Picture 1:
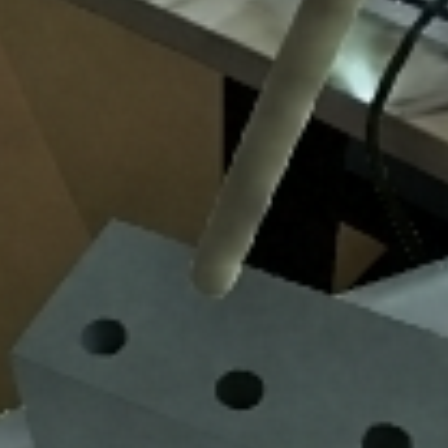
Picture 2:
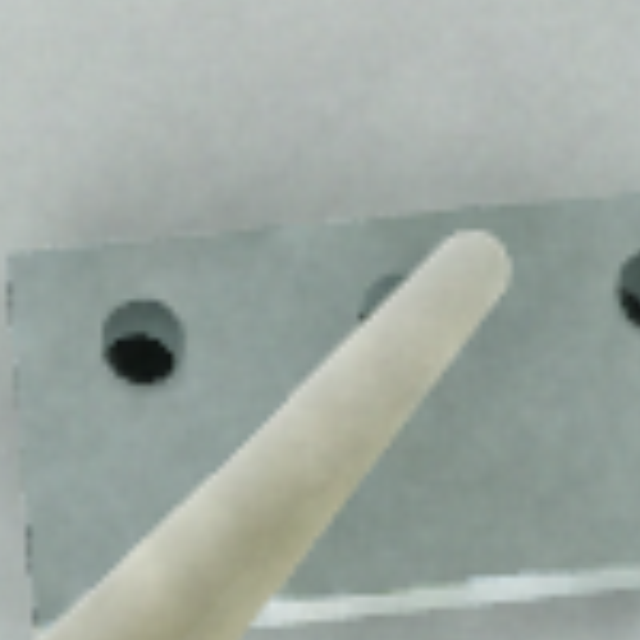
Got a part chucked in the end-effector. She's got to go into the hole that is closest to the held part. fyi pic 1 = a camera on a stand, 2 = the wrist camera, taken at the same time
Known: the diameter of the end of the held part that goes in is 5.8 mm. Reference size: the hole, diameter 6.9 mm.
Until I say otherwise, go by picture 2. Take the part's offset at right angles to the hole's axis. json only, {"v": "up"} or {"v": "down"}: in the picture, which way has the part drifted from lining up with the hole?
{"v": "up"}

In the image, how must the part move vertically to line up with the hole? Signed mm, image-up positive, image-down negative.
-1.4 mm

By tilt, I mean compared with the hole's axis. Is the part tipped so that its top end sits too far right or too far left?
left

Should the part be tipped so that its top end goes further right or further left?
right

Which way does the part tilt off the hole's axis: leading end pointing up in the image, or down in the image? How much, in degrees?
up, 13°

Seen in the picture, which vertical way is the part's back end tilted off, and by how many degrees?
Down, 13°
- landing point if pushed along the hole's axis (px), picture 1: (209, 384)
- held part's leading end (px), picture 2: (474, 267)
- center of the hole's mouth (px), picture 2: (401, 315)
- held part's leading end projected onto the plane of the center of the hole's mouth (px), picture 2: (449, 299)
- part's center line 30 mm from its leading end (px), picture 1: (291, 89)
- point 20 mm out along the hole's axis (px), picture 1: (240, 293)
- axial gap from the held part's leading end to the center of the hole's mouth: 20.3 mm
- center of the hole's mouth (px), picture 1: (239, 389)
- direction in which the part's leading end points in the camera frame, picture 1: [-0.44, 0.67, 0.60]
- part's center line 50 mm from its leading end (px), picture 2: (394, 353)
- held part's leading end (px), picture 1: (207, 285)
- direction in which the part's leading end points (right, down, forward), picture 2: [0.17, 0.11, 0.98]
